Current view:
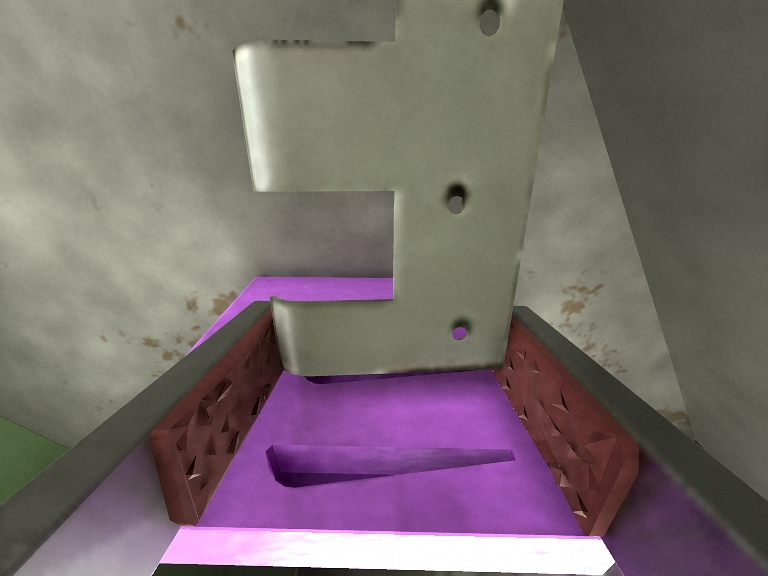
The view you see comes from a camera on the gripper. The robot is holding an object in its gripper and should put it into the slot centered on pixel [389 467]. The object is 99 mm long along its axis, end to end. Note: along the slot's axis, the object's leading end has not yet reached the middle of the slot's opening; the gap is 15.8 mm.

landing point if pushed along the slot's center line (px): (389, 415)
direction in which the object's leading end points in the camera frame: [0.00, 0.94, 0.34]
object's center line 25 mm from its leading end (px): (390, 264)
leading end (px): (390, 370)

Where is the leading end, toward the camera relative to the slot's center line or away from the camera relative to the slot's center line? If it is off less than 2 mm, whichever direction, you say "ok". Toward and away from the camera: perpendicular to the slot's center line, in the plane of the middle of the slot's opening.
away

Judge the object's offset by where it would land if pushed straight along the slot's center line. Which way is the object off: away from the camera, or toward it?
away

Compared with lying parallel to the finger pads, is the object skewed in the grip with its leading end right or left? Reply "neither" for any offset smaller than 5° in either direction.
neither

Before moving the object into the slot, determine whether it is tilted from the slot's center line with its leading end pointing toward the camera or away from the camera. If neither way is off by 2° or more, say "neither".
toward

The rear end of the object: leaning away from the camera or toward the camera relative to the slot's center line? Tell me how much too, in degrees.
10° away
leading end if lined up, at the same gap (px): (390, 420)

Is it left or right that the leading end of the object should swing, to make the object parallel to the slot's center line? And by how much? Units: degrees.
1° left
